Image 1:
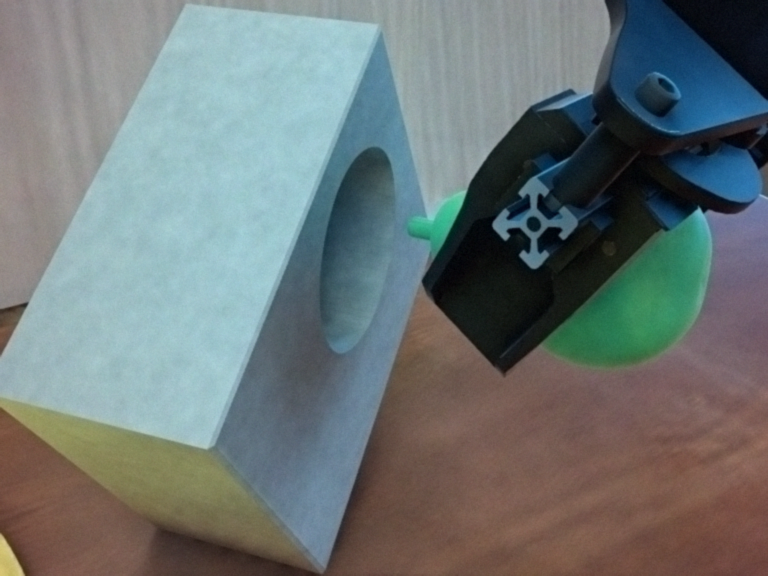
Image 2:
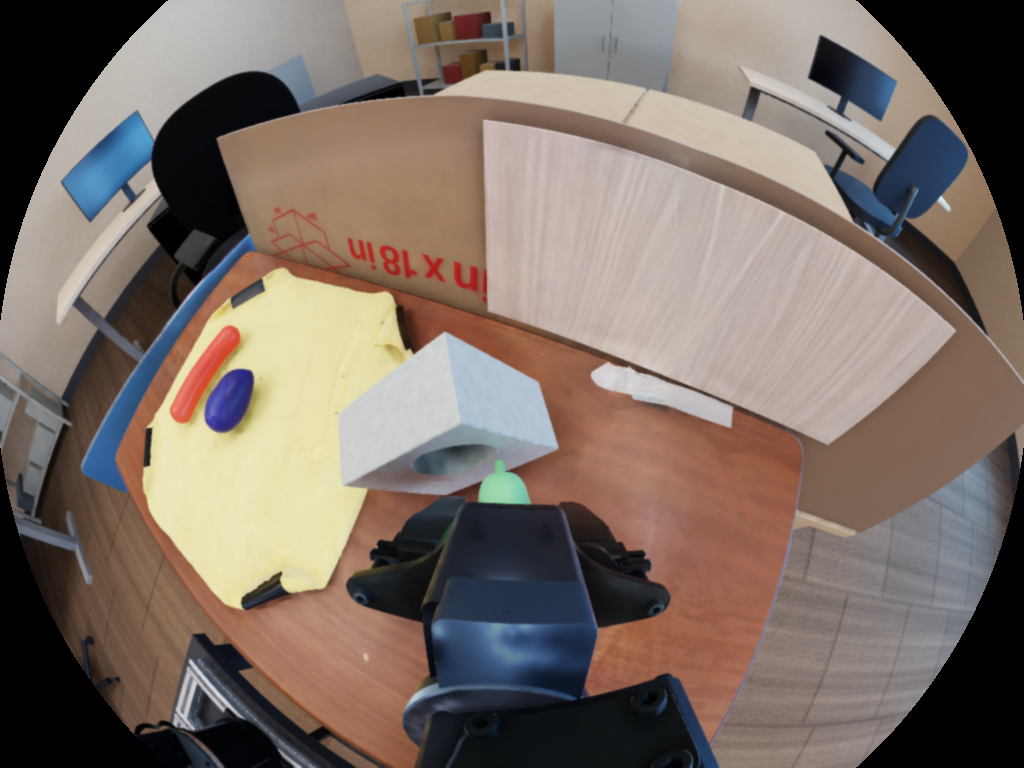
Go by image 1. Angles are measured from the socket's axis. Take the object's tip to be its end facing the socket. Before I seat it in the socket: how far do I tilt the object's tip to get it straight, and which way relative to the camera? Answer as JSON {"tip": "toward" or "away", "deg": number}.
{"tip": "toward", "deg": 7.0}
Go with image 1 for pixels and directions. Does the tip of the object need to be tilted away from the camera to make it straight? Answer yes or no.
no
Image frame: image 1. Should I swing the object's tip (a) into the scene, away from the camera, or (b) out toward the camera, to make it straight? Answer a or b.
b
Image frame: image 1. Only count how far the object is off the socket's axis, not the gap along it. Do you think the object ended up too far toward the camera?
No
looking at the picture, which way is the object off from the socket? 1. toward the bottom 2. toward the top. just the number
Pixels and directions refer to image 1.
2
